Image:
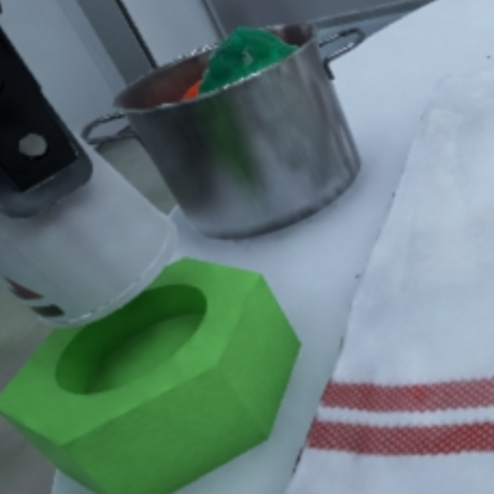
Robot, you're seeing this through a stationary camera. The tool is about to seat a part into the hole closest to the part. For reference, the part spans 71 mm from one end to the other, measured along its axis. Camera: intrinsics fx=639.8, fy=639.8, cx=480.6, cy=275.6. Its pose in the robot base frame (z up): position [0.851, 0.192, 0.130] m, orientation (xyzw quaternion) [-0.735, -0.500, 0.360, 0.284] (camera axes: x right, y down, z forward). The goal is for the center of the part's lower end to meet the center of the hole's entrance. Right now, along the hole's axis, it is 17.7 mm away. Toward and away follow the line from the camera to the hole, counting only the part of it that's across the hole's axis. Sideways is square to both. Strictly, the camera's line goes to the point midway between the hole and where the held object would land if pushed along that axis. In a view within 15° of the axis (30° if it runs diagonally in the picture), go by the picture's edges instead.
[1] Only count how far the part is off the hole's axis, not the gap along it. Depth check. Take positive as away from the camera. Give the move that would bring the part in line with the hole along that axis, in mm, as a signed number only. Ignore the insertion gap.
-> -7
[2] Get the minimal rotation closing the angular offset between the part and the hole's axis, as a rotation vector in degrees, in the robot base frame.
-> [-6, -6, 0]
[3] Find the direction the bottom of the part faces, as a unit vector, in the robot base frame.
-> [-0.11, 0.10, -0.99]
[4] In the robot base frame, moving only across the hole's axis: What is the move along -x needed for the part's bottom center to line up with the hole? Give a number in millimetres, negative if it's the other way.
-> -9
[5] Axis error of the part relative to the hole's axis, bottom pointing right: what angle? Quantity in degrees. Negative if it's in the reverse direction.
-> +8.0
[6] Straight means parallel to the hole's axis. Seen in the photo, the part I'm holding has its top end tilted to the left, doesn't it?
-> Yes
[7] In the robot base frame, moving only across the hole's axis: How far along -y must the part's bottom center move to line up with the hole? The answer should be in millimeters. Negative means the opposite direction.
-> +2
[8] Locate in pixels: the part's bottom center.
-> (110, 269)
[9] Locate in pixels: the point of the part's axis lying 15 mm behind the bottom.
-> (73, 232)
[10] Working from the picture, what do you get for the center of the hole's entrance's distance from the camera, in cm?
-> 21.7 cm
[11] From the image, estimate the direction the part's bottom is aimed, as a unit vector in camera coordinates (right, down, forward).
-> [0.31, 0.68, 0.67]
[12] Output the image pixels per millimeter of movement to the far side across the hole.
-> 1.6
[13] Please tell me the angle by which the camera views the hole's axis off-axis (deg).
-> 63.0
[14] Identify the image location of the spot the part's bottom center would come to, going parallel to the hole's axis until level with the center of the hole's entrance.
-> (144, 314)
